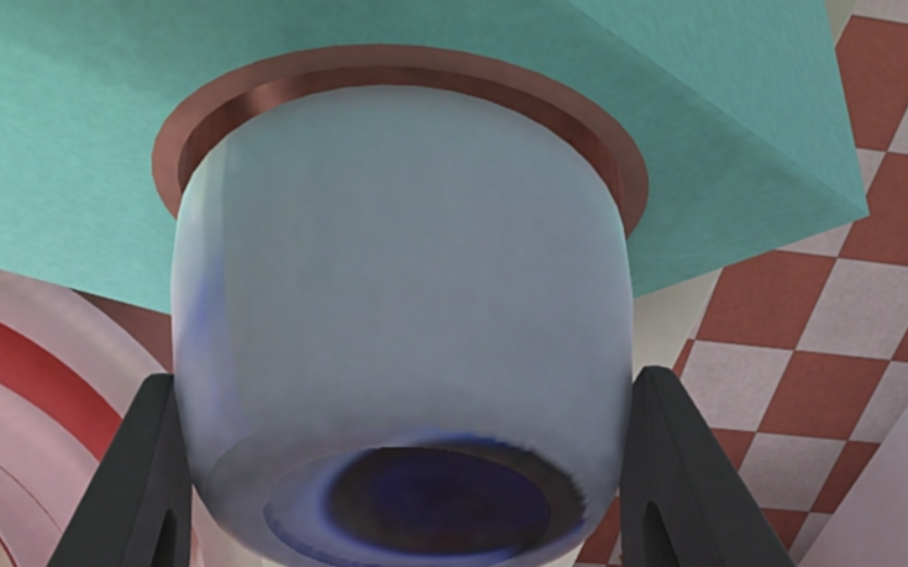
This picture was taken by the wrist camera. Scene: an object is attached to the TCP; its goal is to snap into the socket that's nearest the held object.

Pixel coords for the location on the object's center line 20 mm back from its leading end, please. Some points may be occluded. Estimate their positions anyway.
(404, 391)

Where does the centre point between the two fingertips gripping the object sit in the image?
(406, 388)

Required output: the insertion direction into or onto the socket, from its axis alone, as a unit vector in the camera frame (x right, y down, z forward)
[0.01, -0.93, 0.37]

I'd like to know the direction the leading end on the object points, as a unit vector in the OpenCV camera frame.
[-0.02, -0.79, 0.61]

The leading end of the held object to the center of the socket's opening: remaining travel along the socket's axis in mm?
9.4 mm

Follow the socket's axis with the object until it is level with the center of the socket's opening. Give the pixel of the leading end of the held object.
(403, 215)

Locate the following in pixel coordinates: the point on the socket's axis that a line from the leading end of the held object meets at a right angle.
(401, 276)

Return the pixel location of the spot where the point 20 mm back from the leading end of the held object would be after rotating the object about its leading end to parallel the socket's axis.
(401, 408)

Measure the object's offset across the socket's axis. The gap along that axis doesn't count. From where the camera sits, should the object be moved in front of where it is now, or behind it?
behind

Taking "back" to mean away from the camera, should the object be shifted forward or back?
back

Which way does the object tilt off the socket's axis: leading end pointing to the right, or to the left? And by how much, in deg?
1° left

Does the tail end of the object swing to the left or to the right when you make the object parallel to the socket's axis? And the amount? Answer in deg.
1° left

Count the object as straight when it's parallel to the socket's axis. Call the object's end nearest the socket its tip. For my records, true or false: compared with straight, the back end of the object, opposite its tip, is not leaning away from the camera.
True

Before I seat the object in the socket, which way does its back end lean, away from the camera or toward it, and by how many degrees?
Toward the camera, by 16 degrees.

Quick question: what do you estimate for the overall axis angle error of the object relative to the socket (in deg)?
16
